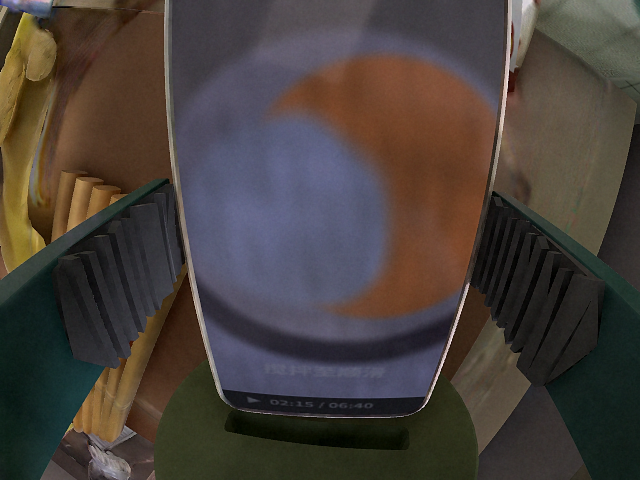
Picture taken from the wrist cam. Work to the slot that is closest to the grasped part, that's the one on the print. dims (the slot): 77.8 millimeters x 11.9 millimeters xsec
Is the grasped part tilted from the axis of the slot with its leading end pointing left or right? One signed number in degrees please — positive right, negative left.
-1
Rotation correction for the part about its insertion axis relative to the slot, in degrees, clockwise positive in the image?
+5
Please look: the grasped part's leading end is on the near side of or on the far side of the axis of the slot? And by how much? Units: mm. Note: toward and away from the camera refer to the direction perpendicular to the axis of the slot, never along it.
Far side, 1.9 mm
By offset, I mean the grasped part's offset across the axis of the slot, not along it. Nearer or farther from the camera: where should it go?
nearer
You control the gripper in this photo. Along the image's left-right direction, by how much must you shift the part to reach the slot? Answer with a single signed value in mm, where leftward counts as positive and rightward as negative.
+2.5 mm
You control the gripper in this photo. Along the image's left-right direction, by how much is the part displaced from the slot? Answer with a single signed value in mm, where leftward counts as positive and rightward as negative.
-2.5 mm
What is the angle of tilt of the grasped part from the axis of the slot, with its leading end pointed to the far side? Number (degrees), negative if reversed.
-1
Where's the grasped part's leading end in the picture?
[322, 408]
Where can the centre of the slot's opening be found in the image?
[316, 433]
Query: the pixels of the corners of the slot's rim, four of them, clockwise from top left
[230, 408], [408, 426], [409, 449], [222, 430]
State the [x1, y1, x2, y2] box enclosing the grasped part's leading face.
[236, 393, 407, 420]
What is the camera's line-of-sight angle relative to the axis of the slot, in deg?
29°
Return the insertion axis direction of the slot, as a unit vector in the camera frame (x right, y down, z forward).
[-0.01, 0.88, 0.47]
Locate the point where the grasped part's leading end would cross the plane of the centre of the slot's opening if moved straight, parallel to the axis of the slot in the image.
[322, 429]
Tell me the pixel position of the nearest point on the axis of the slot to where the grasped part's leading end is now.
[315, 412]
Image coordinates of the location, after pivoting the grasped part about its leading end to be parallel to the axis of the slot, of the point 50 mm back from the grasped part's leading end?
[324, 310]
